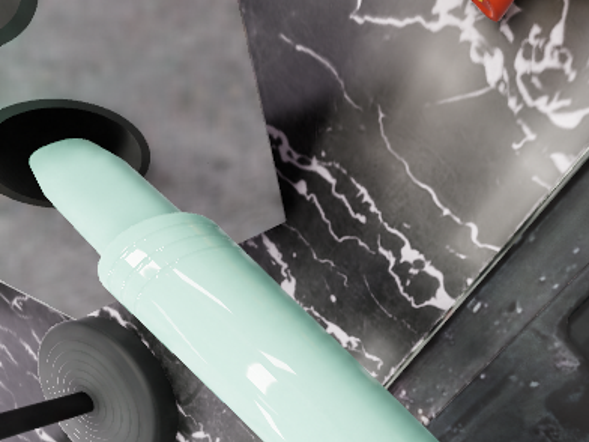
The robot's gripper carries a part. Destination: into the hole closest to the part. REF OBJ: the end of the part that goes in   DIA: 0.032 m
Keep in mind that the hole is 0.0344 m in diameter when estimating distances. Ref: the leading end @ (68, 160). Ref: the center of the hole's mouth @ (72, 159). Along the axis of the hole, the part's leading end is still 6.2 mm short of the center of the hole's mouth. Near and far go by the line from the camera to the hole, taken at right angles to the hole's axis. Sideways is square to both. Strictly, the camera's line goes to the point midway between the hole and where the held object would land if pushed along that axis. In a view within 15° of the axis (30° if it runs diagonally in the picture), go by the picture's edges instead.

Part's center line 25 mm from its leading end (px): (136, 227)
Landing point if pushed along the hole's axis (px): (53, 143)
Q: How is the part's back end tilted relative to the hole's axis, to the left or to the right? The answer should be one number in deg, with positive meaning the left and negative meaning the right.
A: -4.8
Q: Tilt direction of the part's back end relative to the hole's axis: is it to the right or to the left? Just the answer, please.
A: Right
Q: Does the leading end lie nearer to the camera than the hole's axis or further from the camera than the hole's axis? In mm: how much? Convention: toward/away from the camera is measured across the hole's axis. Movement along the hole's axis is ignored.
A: Nearer, 7 mm
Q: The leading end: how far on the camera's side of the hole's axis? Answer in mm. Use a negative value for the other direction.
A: 7
